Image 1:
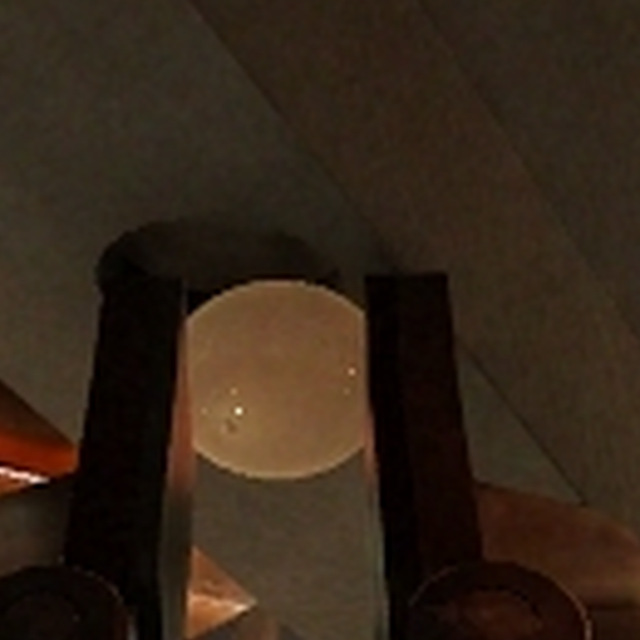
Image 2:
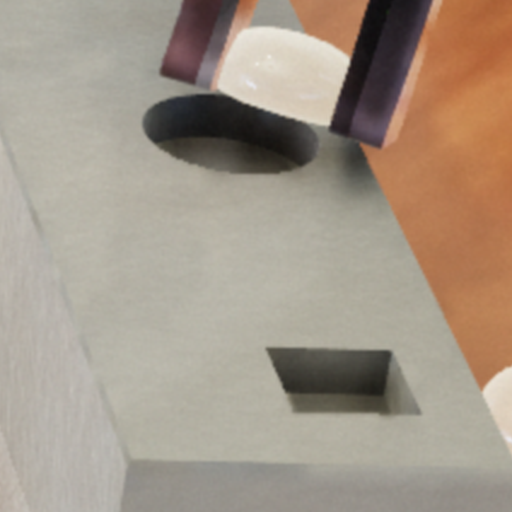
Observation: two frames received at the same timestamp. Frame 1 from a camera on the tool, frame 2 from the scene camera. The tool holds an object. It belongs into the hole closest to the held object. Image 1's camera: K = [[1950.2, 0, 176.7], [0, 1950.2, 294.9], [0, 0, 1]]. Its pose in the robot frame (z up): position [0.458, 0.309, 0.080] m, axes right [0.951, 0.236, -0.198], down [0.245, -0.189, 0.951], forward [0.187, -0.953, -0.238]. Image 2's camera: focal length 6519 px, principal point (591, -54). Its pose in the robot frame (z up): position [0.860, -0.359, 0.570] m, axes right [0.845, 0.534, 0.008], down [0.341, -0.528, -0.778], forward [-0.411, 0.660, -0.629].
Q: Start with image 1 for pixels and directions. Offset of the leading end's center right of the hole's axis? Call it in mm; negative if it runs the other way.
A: 5.8
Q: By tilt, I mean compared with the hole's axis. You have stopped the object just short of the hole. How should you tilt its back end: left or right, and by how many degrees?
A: Left, 2°
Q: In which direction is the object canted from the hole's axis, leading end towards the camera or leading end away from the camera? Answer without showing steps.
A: Away
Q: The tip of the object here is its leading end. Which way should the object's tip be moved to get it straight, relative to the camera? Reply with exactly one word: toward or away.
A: toward
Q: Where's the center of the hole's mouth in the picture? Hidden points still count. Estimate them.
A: (219, 287)
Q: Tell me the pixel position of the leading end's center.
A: (278, 353)
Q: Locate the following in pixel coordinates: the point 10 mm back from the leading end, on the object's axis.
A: (276, 425)
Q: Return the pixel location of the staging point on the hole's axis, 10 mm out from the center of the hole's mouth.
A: (207, 384)
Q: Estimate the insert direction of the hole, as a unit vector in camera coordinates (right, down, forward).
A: [0.12, -0.85, 0.52]
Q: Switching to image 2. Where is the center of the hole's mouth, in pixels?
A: (231, 133)
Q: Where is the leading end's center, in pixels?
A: (278, 111)
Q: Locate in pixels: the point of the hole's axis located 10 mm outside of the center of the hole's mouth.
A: (243, 62)
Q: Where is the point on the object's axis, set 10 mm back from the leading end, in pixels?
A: (302, 35)
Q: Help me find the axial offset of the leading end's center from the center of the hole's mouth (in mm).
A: 5.3 mm
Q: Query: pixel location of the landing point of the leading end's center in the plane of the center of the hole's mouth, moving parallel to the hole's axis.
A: (272, 149)
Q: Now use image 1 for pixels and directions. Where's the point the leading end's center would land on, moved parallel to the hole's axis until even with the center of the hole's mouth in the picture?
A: (283, 301)
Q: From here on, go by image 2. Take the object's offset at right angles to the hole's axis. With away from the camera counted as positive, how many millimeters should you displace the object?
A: 2.6 mm
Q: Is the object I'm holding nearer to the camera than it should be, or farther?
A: It's nearer than it should be.
